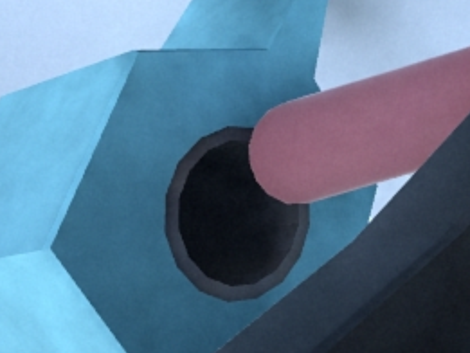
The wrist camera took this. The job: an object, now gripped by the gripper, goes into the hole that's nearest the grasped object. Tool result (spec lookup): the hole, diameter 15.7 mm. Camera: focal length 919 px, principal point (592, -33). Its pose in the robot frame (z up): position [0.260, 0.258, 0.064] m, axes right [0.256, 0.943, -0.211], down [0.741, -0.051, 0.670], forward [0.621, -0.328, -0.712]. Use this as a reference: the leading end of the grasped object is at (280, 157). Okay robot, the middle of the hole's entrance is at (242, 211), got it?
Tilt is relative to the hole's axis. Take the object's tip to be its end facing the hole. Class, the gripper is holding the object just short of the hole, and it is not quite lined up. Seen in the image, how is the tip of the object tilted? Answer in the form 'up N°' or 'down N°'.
down 3°

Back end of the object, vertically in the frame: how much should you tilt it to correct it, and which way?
3°, down

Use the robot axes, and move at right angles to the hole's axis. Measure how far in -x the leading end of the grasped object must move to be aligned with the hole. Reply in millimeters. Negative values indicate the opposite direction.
0.1

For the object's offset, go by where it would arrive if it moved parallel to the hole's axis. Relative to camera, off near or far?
Far

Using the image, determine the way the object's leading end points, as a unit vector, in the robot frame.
[0.31, -0.95, 0.04]

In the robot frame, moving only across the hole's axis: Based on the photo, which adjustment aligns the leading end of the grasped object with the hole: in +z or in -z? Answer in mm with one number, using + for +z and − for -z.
7.2

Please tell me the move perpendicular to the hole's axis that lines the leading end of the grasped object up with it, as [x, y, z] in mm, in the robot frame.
[-0.1, 0.0, 7.2]
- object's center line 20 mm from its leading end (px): (405, 118)
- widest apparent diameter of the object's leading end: 95 px
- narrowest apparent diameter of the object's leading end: 76 px
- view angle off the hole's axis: 38 deg
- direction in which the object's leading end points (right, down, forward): [-0.82, 0.30, 0.48]
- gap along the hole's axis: 1.4 mm
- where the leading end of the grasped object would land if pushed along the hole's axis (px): (273, 159)
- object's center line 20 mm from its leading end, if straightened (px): (407, 128)
